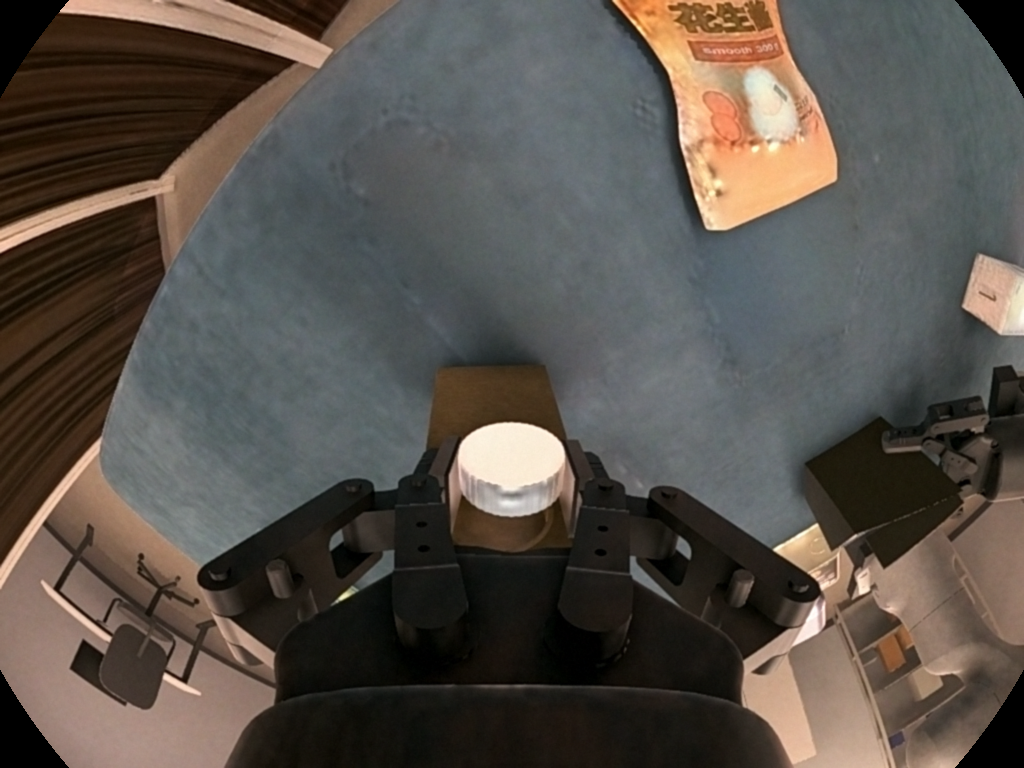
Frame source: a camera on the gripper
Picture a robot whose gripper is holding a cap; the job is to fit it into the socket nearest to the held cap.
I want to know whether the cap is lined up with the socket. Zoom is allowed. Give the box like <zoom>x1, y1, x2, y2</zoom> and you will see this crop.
<zoom>410, 360, 630, 580</zoom>
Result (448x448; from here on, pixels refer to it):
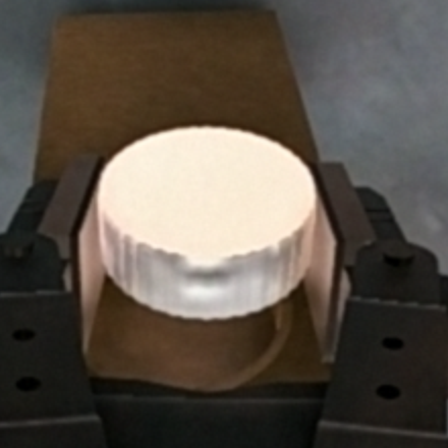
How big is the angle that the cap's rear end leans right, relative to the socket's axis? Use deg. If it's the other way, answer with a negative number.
0
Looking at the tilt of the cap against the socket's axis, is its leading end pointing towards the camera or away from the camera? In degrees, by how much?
towards, 5°
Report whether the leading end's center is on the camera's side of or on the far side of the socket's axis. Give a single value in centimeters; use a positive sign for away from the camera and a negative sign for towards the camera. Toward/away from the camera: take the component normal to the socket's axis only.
+0.47
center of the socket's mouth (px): (177, 304)
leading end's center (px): (206, 244)
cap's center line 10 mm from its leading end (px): (207, 202)
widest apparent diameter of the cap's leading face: 210 px
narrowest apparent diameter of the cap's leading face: 137 px
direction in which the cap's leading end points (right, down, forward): [-0.02, 0.89, 0.46]
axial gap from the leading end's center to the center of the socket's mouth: 1.19 cm
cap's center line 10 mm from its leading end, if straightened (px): (206, 205)
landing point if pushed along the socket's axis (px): (205, 286)
